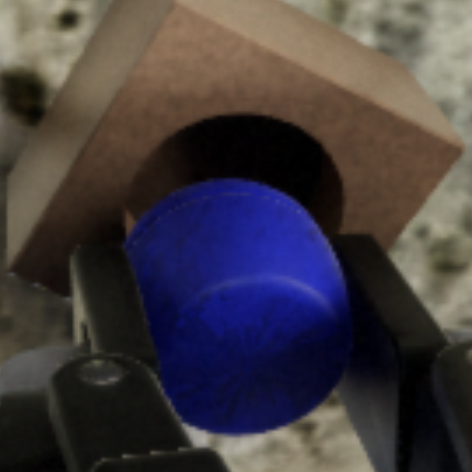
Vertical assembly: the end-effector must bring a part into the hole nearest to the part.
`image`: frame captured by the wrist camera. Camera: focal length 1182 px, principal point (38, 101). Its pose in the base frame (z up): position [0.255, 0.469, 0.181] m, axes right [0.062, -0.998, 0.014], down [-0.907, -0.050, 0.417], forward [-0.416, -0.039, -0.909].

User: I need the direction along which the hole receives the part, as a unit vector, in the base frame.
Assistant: [0.00, 0.00, -1.00]

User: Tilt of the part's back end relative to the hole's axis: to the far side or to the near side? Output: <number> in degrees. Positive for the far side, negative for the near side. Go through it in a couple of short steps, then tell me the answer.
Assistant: Leading end at (218, 262)
20 mm back along its center line: (243, 346)
If it were straight, that would be at (241, 344)
The difference has a component of 2.4 px to the far side
At about 6.2 px/mm, that's 2.4 / 6.2 = 0.4 mm
Its back end leans asin(0.4 / 20) = 1° that way, so its leading end points to the near side
=> 1

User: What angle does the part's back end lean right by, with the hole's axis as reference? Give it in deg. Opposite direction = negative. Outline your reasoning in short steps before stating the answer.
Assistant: Leading end at (218, 262)
20 mm back along its center line: (243, 346)
If it were straight, that would be at (241, 344)
The difference has a component of 0.5 px right
At about 7.64 px/mm, that's 0.5 / 7.64 = 0.1 mm
Its back end leans asin(0.1 / 20) = 0° that way
=> 0

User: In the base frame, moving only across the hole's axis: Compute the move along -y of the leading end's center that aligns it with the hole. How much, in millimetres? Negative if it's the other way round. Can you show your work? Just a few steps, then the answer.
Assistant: Move right ≈ 4.3 mm, along [0.37, -0.93, 0.00]
Move to the far side ≈ -5.8 mm, along [-0.93, -0.37, 0.00]
y: 4.3 × -0.93 + -5.8 × -0.37 = -1.9 mm
=> 1.9

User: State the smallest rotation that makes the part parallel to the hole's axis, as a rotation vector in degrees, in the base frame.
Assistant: [-1, 1, 0]

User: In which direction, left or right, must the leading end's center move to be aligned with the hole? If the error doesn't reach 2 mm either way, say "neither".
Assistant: right

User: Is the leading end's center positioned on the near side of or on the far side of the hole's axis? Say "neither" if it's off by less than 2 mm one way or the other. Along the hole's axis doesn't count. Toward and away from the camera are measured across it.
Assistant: far side

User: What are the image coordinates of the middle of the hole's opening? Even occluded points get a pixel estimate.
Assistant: (234, 212)

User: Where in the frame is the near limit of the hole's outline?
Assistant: (206, 118)

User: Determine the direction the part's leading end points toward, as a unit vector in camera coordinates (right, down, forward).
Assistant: [-0.02, -0.43, 0.90]

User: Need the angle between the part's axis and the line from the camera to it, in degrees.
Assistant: 35 deg

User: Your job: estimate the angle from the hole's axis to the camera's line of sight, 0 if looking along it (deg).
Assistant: 32 deg

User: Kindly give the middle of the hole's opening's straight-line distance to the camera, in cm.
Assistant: 17.6 cm

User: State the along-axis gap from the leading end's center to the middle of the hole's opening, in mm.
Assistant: 2.7 mm

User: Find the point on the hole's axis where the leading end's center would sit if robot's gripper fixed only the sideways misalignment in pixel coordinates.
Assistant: (237, 222)

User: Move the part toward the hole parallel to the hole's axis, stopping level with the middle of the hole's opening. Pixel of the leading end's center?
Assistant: (215, 252)

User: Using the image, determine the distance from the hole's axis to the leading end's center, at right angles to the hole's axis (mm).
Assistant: 7.2 mm
